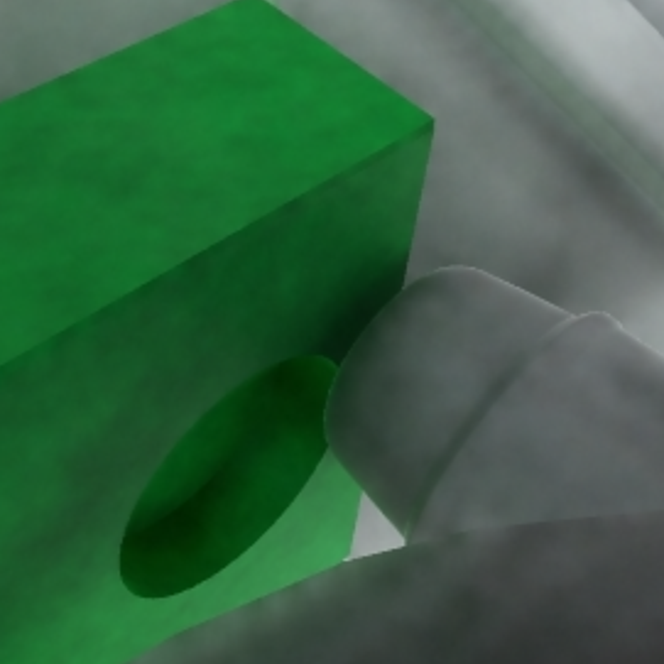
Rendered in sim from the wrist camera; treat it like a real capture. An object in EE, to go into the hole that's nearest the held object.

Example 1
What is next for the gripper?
Swing the object's back end 5.1 degrees nearer to the camera, pivoting on its leading end. Move the object 23.7 mm toward the bottom of the picture and 2.7 mm nearer to the camera. Then guide it straight in.
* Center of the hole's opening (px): x=237, y=478
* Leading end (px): x=384, y=345
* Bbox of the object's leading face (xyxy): [314, 260, 451, 429]
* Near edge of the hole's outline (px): x=177, y=443
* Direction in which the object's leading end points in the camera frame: [-0.78, -0.59, 0.22]
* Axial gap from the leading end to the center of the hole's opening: 2.6 mm
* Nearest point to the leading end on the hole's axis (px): x=252, y=491
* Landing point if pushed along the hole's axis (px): x=369, y=334
